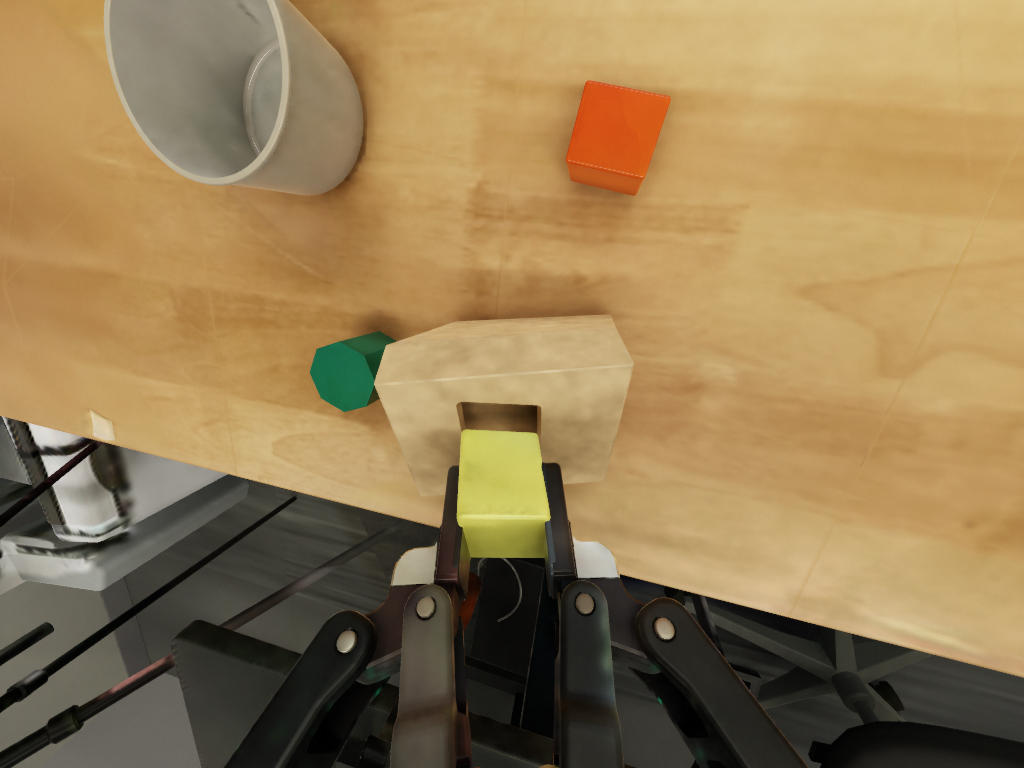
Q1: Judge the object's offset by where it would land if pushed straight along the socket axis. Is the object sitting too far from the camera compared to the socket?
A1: Yes
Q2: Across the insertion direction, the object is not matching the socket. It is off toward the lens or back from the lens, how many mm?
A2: Back from the lens, 3.4 mm.
